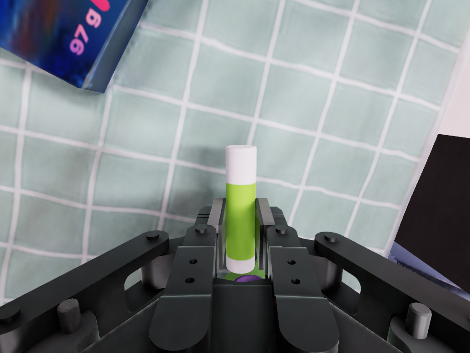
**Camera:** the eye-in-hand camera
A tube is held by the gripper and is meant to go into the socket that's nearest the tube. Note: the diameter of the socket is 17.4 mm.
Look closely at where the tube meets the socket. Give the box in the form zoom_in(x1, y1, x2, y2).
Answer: zoom_in(140, 163, 330, 353)
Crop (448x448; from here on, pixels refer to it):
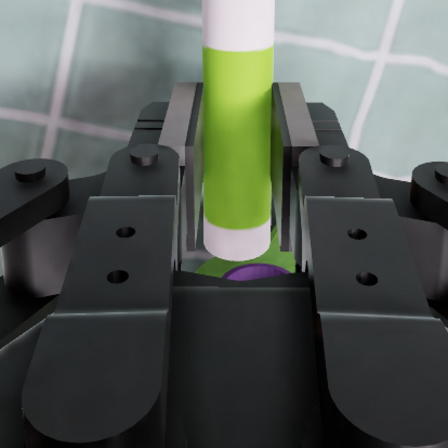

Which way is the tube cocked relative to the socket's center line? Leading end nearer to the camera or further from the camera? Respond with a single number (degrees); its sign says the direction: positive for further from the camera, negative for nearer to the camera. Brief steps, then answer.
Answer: Leading end at (236,244)
50 mm back along its center line: (237,46)
If it were straight, that would be at (238,48)
The difference has a component of 2.2 px further from the camera
At about 1.23 px/mm, that's 2.2 / 1.23 = 1.8 mm
Its back end leans asin(1.8 / 50) = 2° that way, so its leading end points nearer to the camera
=> -2

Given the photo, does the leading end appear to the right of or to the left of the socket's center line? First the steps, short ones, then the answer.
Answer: Leading end at (236,244), socket at (260,288)
Gap along the axis ≈ 7.3 mm
Pushed straight in, it lands at (236,270)
Its miss has a component of 23.5 px to the left
Scale that way ≈ 4.11 px/mm
Offset = 23.5 / 4.11 = 5.7 mm
=> left

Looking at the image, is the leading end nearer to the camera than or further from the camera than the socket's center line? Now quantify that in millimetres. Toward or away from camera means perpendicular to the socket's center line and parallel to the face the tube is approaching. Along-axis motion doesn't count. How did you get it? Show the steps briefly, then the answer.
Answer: Leading end at (236,244), socket at (260,288)
Gap along the axis ≈ 7.3 mm
Pushed straight in, it lands at (236,270)
Its miss has a component of 17.4 px further from the camera
Scale that way ≈ 2.52 px/mm
Offset = 17.4 / 2.52 = 6.9 mm
=> 6.9 mm further

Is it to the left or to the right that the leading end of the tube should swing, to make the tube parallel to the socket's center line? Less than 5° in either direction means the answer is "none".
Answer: none

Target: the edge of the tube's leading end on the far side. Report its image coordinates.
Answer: (237,227)

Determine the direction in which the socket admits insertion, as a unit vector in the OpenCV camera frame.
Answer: [0.00, 0.97, 0.26]

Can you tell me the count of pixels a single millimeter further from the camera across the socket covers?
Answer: 2.6
